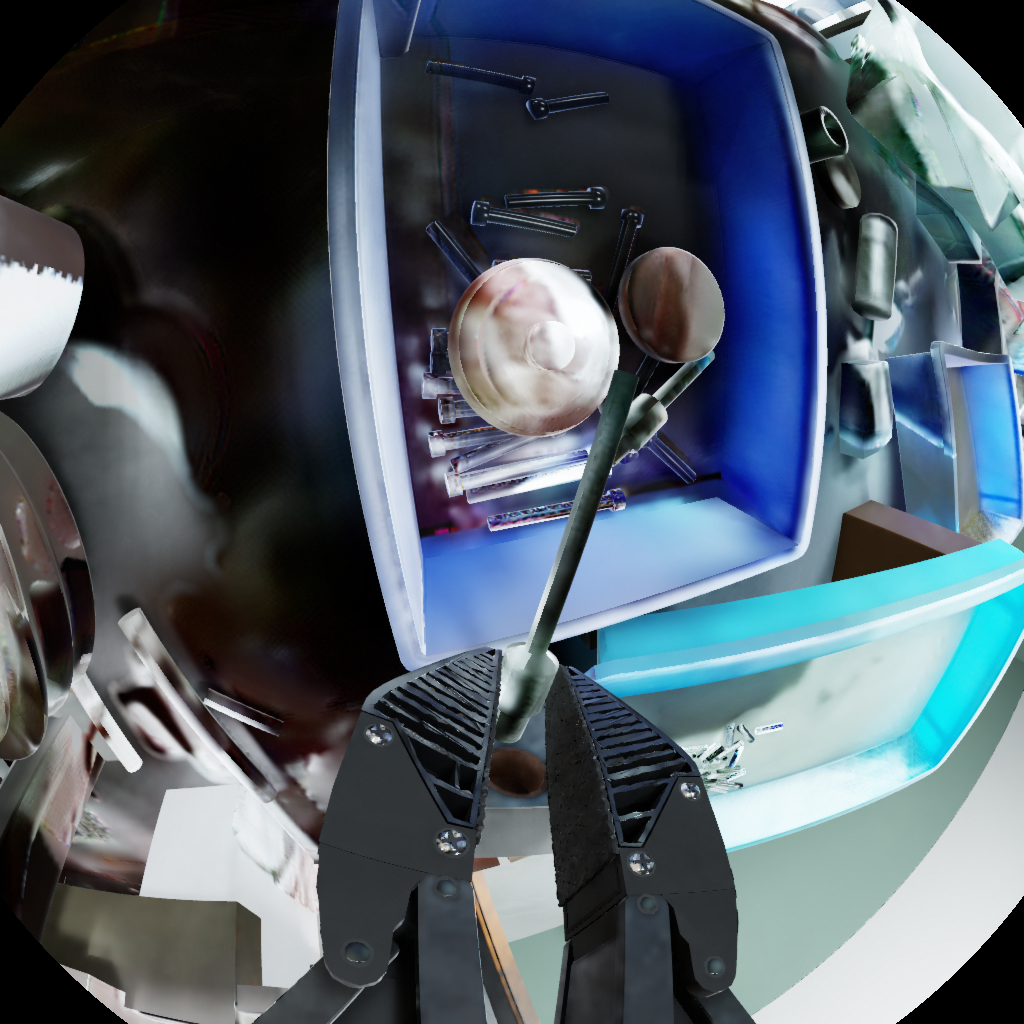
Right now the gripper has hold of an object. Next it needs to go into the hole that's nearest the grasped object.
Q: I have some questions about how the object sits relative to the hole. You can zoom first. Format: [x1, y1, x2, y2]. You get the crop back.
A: [350, 560, 610, 820]
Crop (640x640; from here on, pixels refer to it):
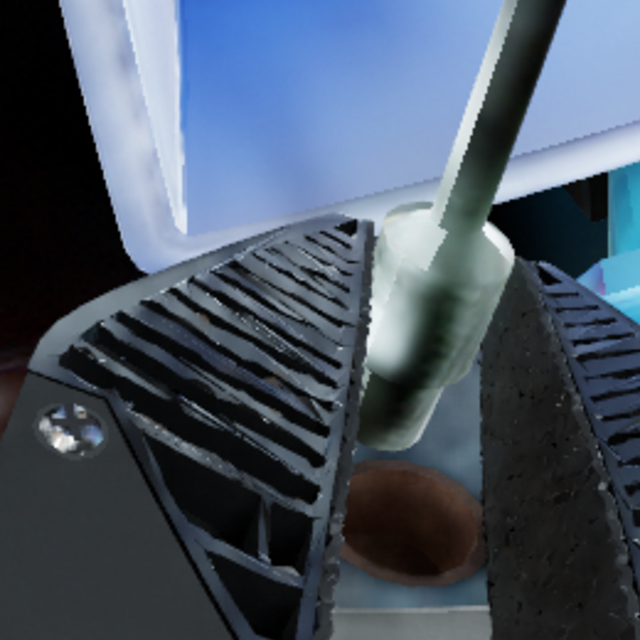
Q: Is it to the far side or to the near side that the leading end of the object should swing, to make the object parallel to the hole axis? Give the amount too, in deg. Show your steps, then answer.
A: Leading end at (380, 421)
50 mm back along its center line: (502, 92)
If it were straight, that would be at (496, 85)
The difference has a component of 4.9 px to the near side
At about 3.35 px/mm, that's 4.9 / 3.35 = 1.5 mm
Its back end leans asin(1.5 / 50) = 2° that way, so its leading end points to the far side
Answer: near side, 2°
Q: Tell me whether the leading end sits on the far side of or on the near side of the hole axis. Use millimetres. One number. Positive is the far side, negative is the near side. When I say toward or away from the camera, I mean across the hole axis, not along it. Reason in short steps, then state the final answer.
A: Leading end at (380, 421), hole at (405, 520)
Gap along the axis ≈ 8.0 mm
Pushed straight in, it lands at (364, 462)
Its miss has a component of 40.0 px to the far side
Scale that way ≈ 5.07 px/mm
Offset = 40.0 / 5.07 = 7.9 mm
Answer: +7.9
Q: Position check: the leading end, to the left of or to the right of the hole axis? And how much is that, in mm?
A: left, 7.7 mm
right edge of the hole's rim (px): (478, 544)
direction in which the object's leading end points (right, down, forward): [-0.27, 0.93, 0.25]
